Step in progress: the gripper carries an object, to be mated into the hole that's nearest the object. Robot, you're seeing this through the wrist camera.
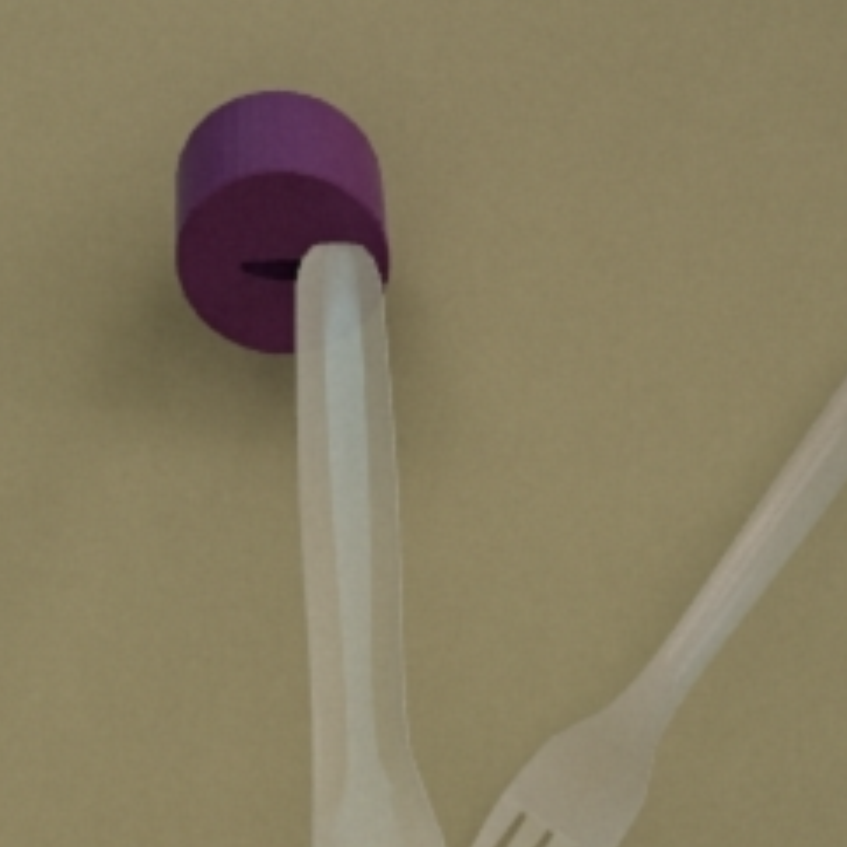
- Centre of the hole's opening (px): (283, 270)
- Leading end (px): (336, 244)
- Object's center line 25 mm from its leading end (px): (343, 364)
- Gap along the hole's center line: 2.9 mm
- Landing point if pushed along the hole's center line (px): (335, 230)
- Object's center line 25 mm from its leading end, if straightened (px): (346, 376)
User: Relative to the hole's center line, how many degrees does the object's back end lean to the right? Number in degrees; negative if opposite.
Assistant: -1
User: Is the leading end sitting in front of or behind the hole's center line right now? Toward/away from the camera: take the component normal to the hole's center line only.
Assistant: In front
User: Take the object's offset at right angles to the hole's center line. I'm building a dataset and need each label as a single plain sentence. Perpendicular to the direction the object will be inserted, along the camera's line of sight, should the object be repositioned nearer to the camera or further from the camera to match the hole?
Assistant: It should be repositioned further from the camera.
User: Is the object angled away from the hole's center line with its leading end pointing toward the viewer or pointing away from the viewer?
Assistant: Away
